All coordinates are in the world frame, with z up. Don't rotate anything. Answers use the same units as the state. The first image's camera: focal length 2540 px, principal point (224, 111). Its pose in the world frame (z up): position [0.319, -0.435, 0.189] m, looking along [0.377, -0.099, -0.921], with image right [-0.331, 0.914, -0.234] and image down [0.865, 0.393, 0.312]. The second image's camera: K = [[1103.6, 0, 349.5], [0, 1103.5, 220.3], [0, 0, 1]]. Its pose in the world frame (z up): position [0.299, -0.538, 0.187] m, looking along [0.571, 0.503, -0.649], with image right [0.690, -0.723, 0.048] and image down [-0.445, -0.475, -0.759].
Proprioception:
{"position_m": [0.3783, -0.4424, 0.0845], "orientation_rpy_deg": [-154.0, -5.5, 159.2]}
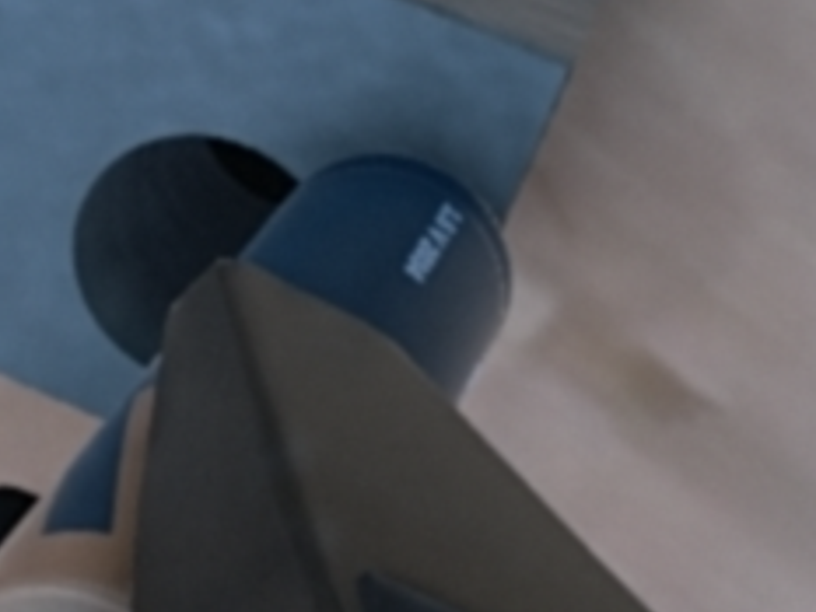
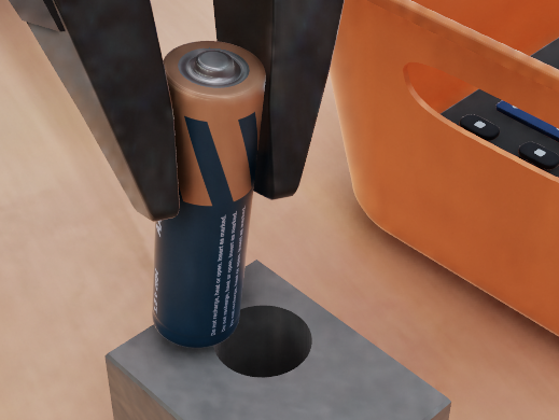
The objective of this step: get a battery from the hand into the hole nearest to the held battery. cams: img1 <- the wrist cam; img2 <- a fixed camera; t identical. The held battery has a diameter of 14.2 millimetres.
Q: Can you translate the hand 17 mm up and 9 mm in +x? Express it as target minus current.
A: [0.0090, 0.0000, 0.0170]
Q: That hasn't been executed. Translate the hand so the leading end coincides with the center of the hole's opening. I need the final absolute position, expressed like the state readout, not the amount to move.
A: [0.3836, -0.4528, 0.0832]
